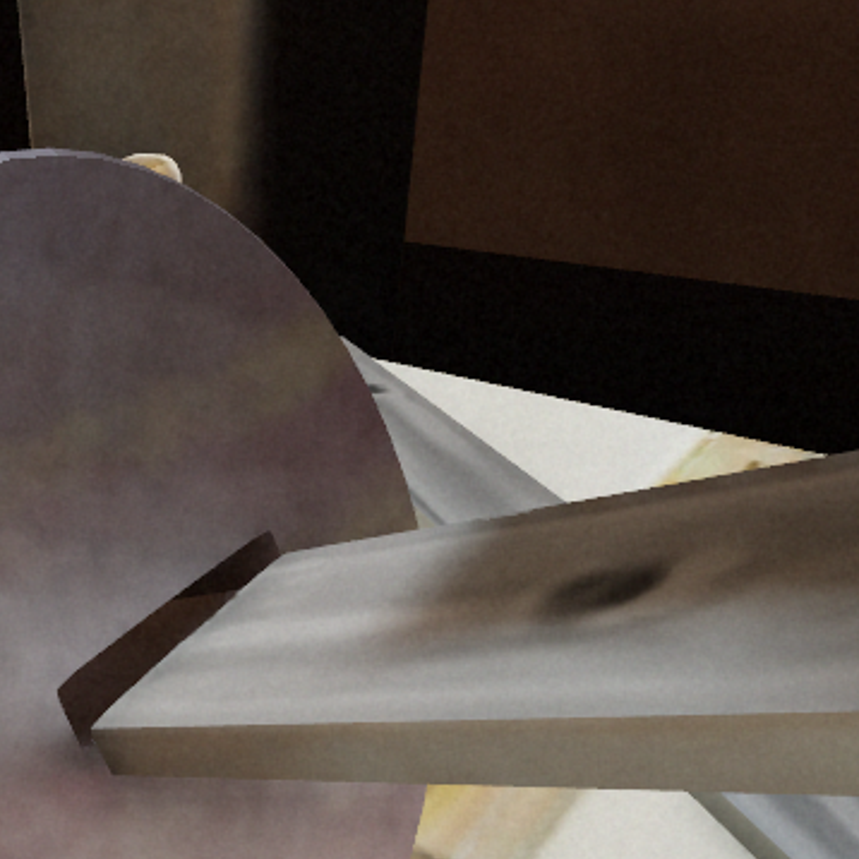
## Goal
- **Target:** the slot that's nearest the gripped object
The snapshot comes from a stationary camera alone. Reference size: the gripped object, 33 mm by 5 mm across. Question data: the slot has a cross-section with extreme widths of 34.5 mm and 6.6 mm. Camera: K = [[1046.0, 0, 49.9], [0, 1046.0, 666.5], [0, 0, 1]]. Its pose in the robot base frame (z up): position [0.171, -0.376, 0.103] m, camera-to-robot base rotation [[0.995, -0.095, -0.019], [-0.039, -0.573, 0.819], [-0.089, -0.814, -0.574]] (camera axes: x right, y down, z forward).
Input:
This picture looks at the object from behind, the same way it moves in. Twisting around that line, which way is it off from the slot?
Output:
Counterclockwise.
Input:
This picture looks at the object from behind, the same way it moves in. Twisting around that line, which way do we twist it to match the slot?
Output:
Clockwise.
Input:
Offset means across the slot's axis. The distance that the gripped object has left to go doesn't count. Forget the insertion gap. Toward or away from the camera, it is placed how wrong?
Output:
Too far away from the camera
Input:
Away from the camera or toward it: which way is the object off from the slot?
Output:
away
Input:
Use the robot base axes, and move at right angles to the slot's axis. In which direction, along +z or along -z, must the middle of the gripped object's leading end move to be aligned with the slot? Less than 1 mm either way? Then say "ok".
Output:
+z
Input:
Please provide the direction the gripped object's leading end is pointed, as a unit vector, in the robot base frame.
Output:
[-0.65, 0.62, -0.44]
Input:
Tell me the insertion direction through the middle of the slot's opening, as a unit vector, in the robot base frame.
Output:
[-0.65, 0.62, -0.44]
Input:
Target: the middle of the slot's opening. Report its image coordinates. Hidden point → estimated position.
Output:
(184, 628)
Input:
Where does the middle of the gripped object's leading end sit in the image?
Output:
(205, 652)
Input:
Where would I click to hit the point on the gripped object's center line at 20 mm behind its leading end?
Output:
(390, 634)
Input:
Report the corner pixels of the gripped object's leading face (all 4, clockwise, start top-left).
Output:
(87, 727), (284, 549), (302, 591), (112, 775)
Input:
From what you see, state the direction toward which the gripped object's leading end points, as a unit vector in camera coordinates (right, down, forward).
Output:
[-0.63, 0.06, 0.77]
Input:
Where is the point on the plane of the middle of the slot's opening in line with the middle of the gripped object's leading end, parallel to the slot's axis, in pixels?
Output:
(195, 653)
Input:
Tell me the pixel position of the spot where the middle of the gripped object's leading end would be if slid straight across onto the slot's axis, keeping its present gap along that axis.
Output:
(195, 627)
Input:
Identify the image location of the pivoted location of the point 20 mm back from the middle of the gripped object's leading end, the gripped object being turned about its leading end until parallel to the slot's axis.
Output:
(391, 632)
